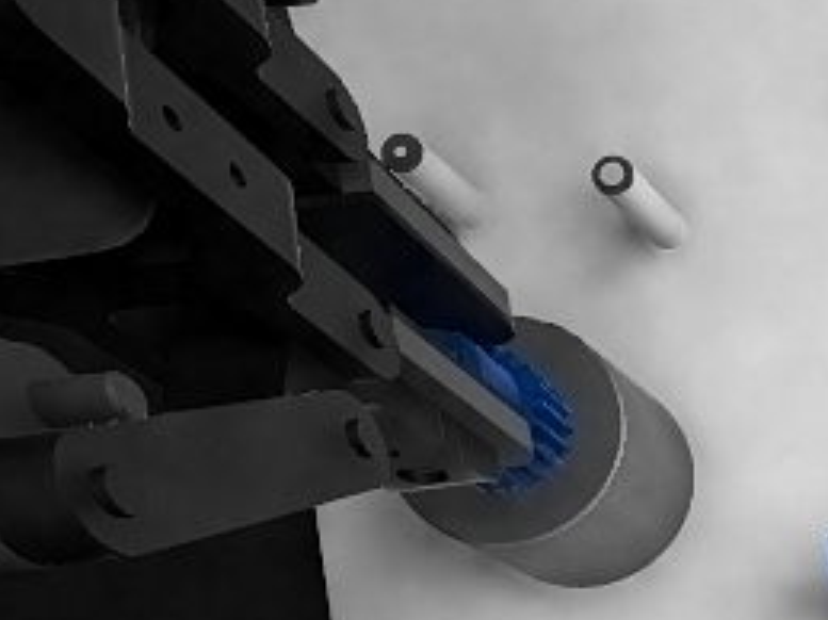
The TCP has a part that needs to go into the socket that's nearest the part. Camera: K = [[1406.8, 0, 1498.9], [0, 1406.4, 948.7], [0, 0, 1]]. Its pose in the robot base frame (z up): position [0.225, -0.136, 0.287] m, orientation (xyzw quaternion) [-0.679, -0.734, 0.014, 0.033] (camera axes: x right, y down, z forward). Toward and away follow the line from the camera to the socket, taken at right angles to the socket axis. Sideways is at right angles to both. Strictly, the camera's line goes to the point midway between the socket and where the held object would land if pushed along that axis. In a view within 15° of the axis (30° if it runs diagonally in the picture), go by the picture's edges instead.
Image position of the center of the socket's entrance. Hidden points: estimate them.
[502, 428]
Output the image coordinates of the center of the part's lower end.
[505, 432]
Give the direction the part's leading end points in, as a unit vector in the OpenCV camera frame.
[-0.13, 0.09, 0.99]
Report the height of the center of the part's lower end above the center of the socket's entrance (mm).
13 mm
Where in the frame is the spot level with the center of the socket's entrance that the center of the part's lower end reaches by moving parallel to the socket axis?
[553, 463]
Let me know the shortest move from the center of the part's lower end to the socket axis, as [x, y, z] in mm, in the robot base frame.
[-5.6, -10.0, 0.0]
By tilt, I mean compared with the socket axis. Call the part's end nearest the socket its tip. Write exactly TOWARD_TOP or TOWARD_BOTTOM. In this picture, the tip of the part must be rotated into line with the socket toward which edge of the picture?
TOWARD_TOP
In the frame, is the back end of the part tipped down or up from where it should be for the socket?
up
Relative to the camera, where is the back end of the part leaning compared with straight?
Toward the camera
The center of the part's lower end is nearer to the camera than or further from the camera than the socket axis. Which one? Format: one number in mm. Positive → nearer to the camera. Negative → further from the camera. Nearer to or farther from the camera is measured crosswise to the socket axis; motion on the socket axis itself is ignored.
11
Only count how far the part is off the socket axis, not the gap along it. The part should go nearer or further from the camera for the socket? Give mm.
Further, 11 mm.
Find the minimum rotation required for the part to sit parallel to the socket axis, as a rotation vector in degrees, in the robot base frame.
[6, 2, 0]
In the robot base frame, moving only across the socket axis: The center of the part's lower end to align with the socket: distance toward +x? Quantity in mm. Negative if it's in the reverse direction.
-6
